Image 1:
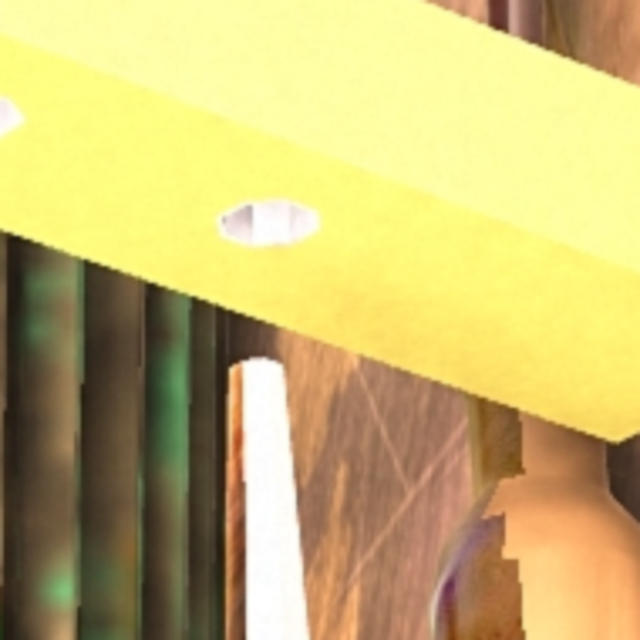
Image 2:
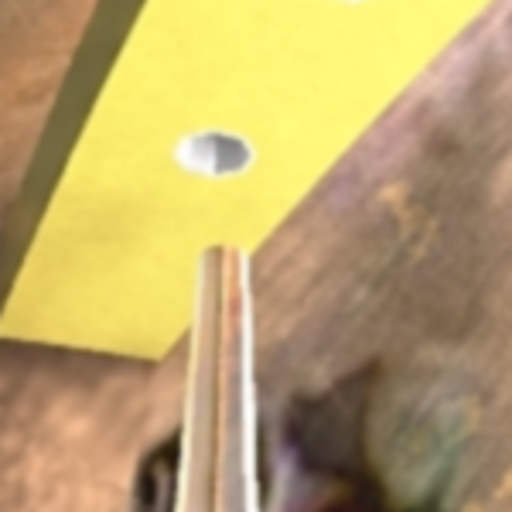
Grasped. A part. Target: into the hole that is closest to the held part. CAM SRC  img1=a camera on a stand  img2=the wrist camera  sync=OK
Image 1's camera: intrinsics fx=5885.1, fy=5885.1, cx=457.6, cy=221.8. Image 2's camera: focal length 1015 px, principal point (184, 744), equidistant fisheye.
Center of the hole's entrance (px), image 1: (268, 223)
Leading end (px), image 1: (256, 371)
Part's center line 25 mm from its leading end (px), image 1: (266, 594)
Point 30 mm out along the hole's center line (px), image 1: (278, 484)
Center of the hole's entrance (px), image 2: (214, 154)
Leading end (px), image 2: (223, 256)
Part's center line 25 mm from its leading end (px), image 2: (218, 439)
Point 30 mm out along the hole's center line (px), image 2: (209, 347)
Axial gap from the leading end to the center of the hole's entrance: 18 mm
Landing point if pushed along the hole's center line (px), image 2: (226, 143)
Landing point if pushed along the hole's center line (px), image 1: (250, 214)
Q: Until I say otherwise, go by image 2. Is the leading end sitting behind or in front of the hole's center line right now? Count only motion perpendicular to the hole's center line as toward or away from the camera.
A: In front
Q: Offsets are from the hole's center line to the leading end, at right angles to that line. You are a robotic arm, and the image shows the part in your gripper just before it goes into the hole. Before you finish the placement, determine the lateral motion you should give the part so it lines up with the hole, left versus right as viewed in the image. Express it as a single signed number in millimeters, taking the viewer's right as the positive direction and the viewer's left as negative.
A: -2 mm
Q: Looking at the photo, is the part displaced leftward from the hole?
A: No
